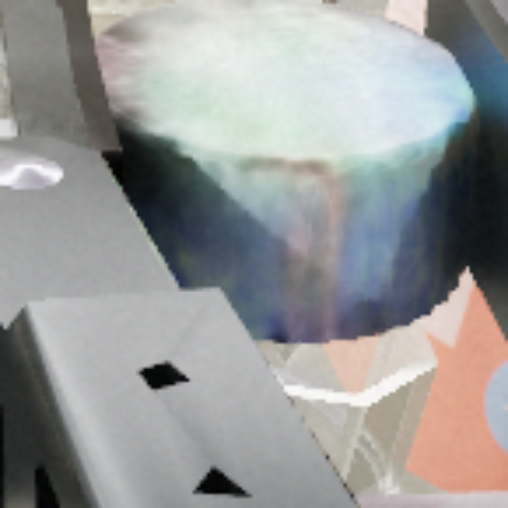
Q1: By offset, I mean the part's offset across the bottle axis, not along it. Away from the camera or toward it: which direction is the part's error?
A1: Away from the camera.
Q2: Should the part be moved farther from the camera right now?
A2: No
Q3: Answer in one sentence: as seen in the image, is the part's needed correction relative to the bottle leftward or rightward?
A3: Its needed correction is rightward.
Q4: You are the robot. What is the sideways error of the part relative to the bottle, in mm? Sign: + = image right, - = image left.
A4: -2 mm
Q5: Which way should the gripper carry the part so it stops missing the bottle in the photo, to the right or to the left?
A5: It should carry it to the right.
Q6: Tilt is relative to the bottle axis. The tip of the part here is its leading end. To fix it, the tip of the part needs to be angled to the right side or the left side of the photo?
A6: It needs to be angled to the left side.
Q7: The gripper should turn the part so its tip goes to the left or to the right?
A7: So the tip goes to the left.
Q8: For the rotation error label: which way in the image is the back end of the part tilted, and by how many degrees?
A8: Left, 10°
